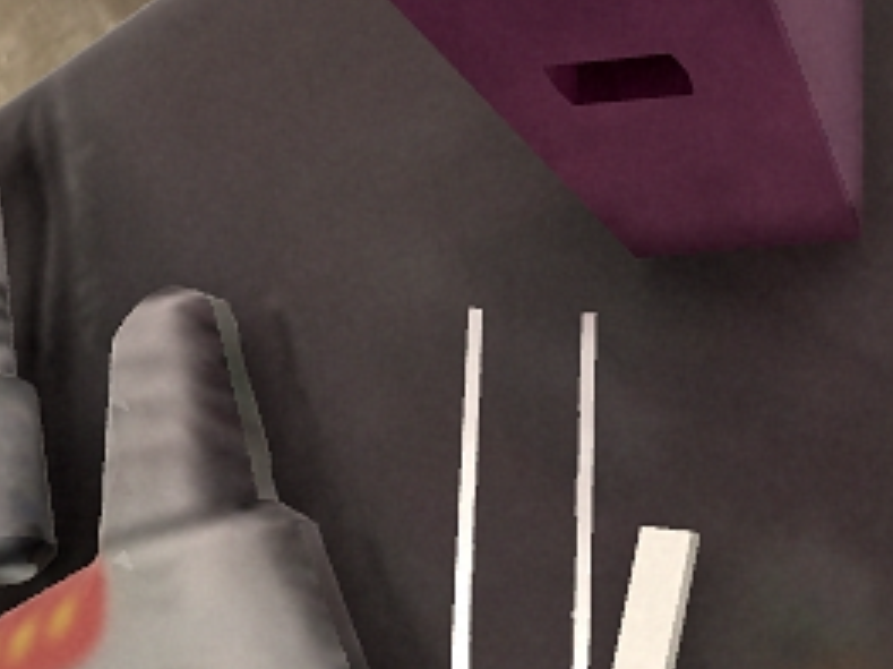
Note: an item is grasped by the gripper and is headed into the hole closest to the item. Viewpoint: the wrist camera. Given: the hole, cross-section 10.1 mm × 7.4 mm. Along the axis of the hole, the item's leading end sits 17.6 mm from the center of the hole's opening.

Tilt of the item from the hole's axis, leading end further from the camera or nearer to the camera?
Further
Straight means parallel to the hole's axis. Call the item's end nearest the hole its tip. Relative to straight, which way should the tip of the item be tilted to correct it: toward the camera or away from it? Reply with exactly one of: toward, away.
toward
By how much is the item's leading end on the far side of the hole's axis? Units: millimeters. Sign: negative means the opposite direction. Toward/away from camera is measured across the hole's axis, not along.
0
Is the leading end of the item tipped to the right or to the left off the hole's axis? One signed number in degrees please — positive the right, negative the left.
-1
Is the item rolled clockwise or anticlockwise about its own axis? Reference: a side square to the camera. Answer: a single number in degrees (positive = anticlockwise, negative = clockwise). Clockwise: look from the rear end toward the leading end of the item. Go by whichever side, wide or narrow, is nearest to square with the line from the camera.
0
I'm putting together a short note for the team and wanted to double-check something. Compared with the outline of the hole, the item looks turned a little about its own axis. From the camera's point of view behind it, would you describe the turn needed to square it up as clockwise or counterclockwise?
Counterclockwise
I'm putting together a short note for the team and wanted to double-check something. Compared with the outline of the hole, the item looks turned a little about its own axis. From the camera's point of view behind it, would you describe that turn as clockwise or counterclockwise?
Clockwise
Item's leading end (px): (532, 314)
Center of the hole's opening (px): (620, 80)
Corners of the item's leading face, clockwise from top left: (469, 307), (595, 312), (594, 320), (469, 315)
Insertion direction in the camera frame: [0.03, -0.99, 0.16]
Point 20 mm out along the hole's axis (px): (613, 349)
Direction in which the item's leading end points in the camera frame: [0.01, -0.92, 0.38]
